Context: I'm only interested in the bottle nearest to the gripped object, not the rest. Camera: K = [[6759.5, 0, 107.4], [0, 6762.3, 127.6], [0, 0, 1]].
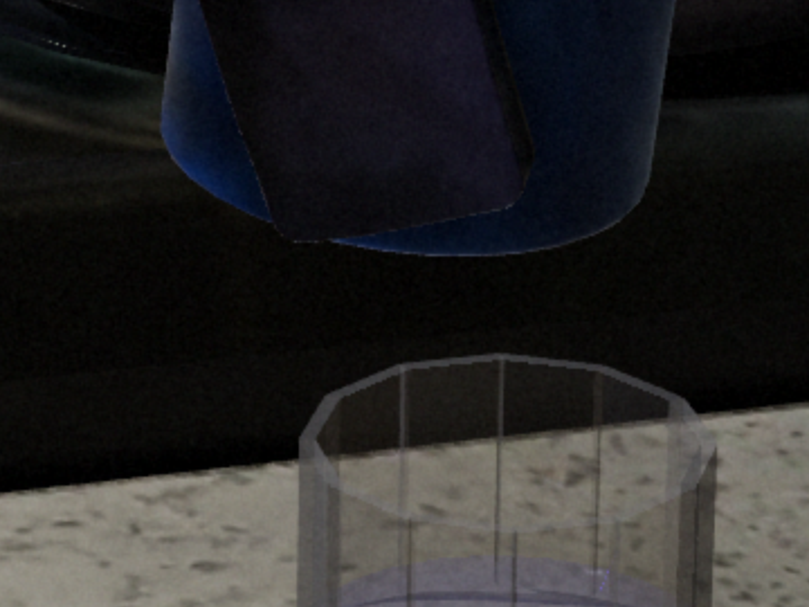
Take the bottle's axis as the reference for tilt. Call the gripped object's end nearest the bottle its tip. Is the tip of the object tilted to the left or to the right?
The tip is tilted to the left.
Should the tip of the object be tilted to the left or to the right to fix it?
The tip should be tilted to the right.
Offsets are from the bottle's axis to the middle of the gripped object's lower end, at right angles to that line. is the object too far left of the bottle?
yes
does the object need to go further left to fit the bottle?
no
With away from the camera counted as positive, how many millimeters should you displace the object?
1 mm
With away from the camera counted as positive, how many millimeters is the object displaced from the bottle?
-1 mm
